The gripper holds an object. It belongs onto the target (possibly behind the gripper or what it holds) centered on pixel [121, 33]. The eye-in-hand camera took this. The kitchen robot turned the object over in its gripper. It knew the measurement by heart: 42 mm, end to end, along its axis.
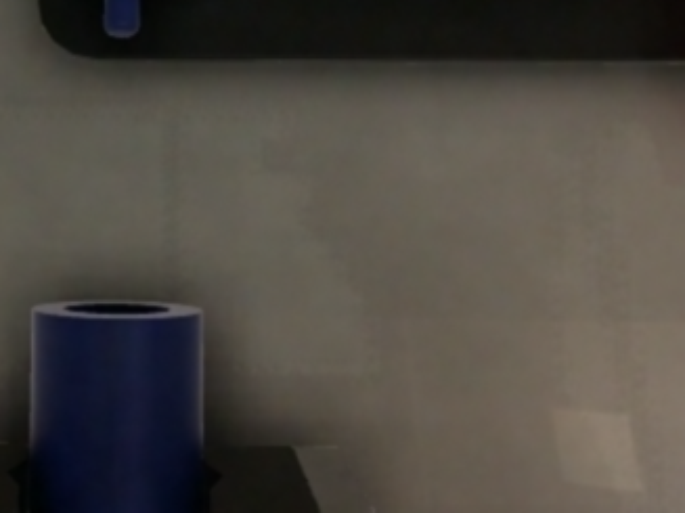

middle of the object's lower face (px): [116, 308]
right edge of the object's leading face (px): [201, 309]
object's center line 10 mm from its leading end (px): [116, 408]
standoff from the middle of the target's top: 32.4 mm
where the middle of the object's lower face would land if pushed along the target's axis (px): [118, 33]
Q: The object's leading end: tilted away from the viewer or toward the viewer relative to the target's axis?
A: toward
